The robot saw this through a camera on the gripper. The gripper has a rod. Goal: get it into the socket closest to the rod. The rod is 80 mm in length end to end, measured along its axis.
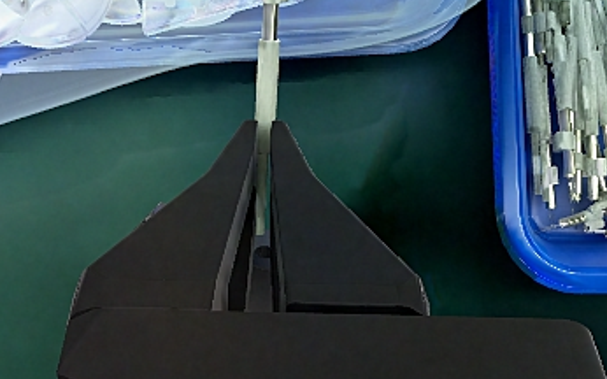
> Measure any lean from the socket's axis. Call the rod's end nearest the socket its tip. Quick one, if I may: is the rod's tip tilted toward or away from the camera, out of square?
Toward

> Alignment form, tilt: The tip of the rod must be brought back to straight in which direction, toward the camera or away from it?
The tip must be brought back 5° away from the camera.

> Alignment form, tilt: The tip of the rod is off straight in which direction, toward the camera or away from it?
The tip is off straight by 5° toward the camera.

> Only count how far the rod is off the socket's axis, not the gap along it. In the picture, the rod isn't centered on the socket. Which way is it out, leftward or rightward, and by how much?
Leftward, 2.2 mm

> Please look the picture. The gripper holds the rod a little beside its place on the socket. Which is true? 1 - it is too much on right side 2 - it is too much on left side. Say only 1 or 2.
2

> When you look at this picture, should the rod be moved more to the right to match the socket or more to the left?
right

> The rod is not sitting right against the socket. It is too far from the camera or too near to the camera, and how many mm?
Too far from the camera, by 2.2 mm.

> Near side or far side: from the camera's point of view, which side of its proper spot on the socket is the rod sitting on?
Far side

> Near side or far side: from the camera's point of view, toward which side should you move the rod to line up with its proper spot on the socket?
Near side

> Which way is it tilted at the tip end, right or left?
right

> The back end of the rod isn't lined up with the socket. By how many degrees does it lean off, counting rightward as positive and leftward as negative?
-4°
